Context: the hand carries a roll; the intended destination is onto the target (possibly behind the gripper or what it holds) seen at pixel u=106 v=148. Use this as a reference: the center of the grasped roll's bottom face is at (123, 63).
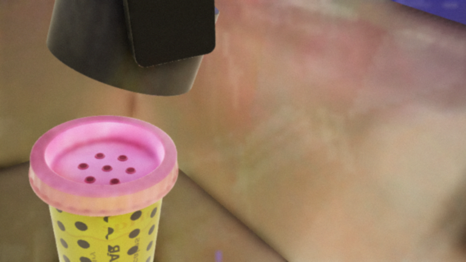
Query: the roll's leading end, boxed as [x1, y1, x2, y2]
[46, 33, 191, 97]
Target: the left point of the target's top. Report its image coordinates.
(30, 149)
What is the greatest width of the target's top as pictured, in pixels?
146 px
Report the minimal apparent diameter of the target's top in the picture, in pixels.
79 px
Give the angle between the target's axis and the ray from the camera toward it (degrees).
56°
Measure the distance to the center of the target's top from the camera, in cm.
15.8 cm
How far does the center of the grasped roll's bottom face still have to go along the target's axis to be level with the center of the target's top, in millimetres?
33.0 mm
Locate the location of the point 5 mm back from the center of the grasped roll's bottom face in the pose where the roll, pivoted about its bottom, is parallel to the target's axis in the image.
(123, 48)
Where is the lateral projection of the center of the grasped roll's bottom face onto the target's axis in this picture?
(105, 61)
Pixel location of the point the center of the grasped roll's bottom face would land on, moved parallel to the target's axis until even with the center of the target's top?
(122, 149)
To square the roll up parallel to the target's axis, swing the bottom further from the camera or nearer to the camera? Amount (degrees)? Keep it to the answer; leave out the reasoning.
further, 3°
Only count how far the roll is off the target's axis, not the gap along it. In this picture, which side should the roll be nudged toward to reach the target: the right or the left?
It should be nudged toward the left.
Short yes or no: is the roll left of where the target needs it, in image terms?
No
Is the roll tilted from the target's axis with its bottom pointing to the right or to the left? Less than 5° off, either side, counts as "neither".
left
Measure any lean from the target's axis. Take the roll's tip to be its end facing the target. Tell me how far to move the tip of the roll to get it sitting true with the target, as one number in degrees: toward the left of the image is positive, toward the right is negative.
-15°
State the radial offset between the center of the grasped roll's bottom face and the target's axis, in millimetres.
5.4 mm
